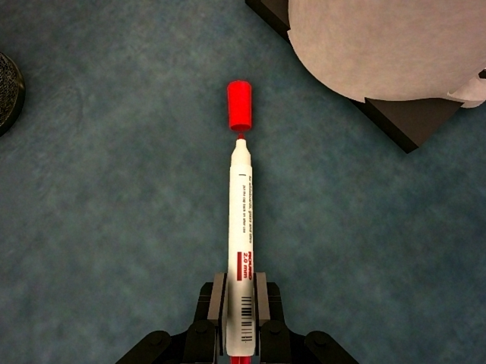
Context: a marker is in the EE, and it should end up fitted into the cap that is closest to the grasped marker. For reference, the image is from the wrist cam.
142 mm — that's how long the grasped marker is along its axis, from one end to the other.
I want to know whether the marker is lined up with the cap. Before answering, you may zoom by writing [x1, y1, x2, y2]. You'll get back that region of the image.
[200, 90, 300, 190]
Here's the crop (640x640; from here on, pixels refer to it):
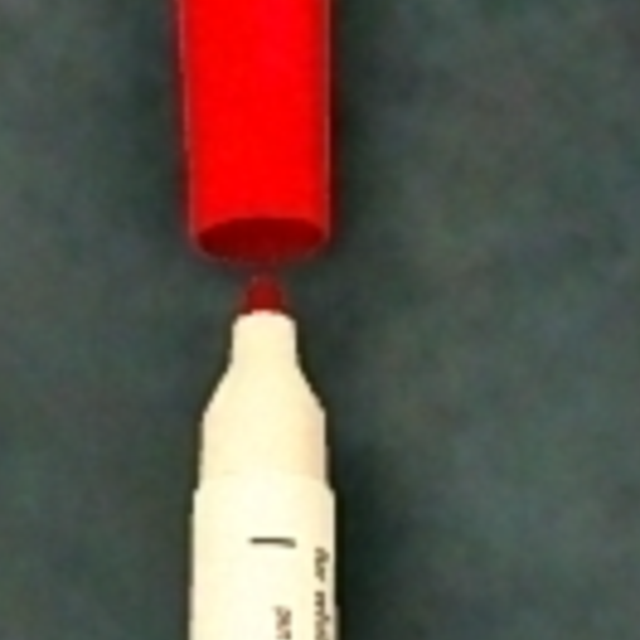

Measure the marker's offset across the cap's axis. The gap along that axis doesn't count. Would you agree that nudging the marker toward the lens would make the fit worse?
Yes

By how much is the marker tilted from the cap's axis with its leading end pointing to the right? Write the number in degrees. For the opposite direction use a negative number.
2

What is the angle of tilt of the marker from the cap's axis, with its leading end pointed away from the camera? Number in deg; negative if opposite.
11

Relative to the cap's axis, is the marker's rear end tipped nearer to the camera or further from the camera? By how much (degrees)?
11° nearer
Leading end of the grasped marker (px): (264, 278)
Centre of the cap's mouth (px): (261, 239)
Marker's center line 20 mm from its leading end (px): (263, 445)
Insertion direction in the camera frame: [-0.03, -0.98, 0.19]
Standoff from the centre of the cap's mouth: 6 mm
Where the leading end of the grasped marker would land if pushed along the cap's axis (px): (262, 221)
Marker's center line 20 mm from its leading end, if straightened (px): (270, 458)
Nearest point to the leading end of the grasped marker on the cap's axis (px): (263, 295)
